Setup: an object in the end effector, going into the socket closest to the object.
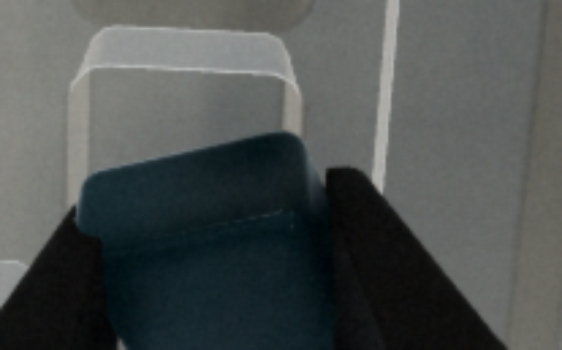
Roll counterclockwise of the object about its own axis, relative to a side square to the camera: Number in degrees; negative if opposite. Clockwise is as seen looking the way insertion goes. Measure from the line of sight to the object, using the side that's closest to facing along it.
+19

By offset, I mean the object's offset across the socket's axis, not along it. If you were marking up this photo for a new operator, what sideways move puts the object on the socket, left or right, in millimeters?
Left, 3.8 mm

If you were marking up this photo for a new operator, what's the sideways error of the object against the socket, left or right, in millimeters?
Right, 3.8 mm

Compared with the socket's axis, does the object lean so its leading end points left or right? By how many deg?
0°

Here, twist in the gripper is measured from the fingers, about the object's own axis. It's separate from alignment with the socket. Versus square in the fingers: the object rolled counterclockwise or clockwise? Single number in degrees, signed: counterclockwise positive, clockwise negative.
+18

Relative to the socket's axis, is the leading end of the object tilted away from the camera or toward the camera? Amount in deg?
toward, 19°

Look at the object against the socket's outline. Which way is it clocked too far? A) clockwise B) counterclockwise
B

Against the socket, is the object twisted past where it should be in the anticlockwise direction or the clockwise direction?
anticlockwise
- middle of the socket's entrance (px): [182, 184]
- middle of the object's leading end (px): [223, 216]
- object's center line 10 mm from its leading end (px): [221, 314]
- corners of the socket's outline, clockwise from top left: [67, 65], [307, 77], [292, 297], [62, 286]
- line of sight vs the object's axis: 50°
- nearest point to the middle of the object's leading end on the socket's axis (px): [179, 221]
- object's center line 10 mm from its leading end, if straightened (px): [223, 284]
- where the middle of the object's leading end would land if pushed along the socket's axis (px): [222, 179]
